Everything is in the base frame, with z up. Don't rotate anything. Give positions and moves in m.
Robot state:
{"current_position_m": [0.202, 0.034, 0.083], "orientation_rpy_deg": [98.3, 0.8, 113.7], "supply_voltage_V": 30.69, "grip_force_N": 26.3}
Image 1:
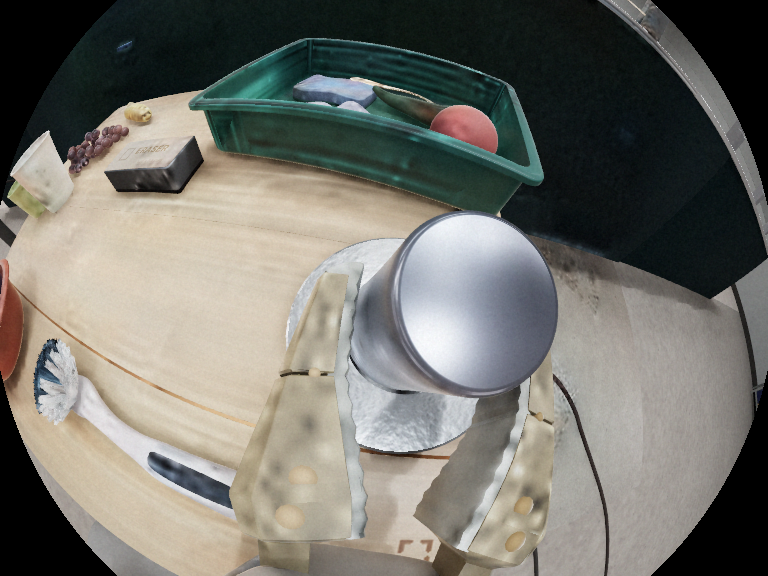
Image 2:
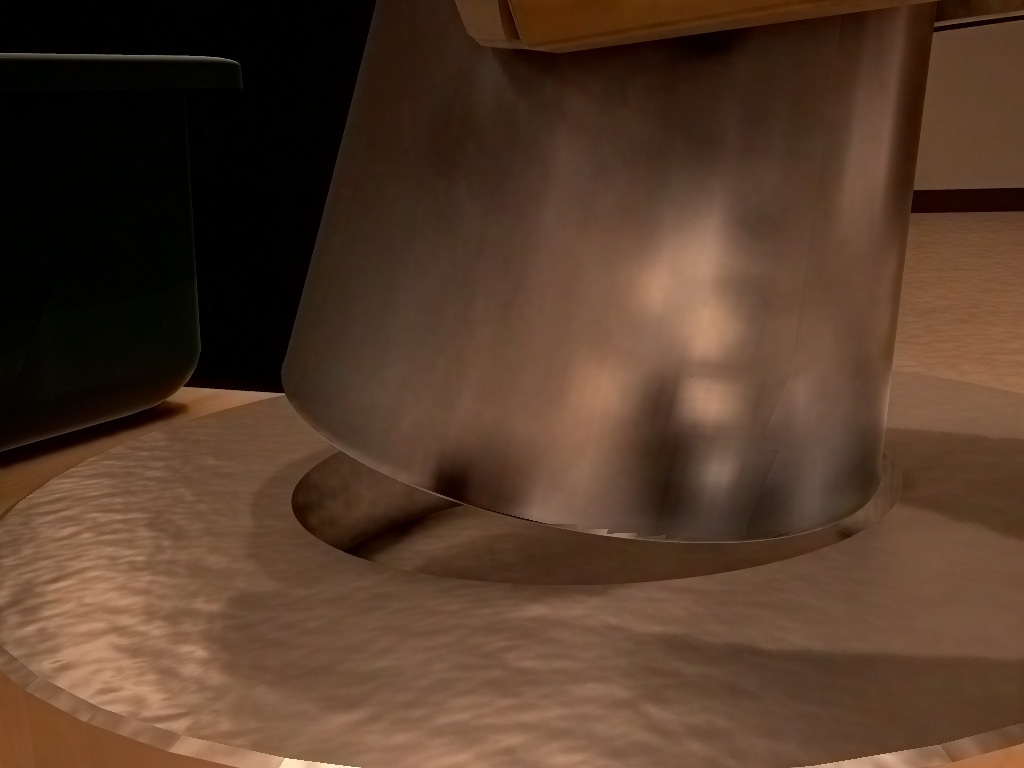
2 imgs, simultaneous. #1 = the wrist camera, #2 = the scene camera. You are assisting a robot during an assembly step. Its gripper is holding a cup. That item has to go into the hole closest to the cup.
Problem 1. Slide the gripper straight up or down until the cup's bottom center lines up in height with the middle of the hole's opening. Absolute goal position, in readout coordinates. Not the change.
[0.202, 0.034, 0.075]
